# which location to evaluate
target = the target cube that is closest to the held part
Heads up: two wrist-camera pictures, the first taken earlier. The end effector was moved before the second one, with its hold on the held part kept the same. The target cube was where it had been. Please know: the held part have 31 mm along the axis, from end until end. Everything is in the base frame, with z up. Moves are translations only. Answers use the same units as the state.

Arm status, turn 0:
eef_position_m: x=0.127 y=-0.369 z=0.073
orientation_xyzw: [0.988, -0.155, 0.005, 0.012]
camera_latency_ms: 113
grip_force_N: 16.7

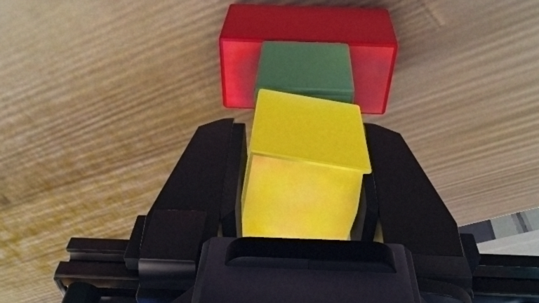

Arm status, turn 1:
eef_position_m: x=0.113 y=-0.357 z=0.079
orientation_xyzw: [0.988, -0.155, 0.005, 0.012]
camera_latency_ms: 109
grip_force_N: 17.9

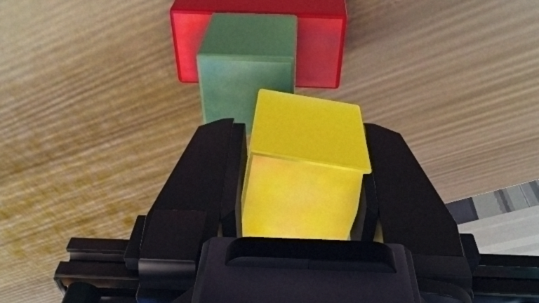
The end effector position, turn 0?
x=0.127 y=-0.369 z=0.073
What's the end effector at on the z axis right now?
0.079 m
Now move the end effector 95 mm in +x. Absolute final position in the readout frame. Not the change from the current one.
x=0.208 y=-0.357 z=0.079
